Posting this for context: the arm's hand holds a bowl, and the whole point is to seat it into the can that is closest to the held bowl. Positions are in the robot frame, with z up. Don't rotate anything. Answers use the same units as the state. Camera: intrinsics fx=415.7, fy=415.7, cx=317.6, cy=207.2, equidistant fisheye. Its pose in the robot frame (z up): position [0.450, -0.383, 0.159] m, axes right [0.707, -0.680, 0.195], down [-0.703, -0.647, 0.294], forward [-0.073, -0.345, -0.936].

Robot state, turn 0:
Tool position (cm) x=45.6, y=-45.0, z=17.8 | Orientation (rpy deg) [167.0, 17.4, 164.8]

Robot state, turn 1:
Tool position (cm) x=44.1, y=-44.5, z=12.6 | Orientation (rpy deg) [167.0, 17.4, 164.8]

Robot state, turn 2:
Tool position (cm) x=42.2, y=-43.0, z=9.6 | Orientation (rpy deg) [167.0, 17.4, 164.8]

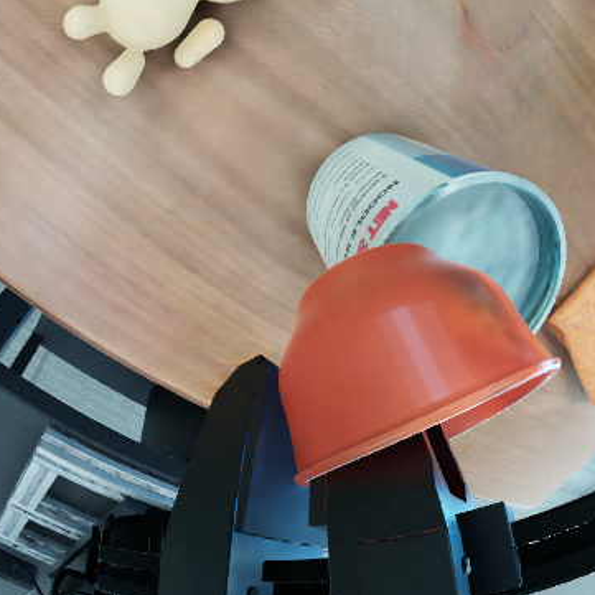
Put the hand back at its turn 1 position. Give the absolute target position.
x=44.1, y=-44.5, z=12.6
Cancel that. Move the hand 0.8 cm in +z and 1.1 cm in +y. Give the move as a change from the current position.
x=0.0, y=1.1, z=0.8
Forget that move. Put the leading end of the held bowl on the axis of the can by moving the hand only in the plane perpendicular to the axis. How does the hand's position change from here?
x=1.6, y=-3.4, z=0.0
